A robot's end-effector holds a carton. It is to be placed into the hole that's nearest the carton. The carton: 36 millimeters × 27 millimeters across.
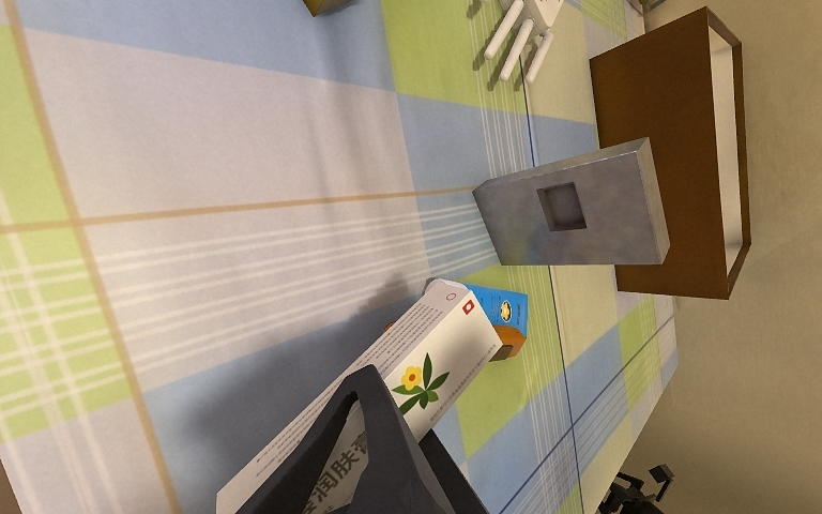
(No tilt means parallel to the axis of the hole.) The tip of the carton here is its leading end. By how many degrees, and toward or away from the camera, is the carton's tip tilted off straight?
12 degrees, toward the camera.

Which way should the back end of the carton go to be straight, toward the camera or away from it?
Toward the camera, by 12°.

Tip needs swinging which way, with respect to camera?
Away from the camera.

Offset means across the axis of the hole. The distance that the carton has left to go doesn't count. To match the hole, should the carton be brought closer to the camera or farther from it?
Farther

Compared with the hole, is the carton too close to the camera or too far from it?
Too close
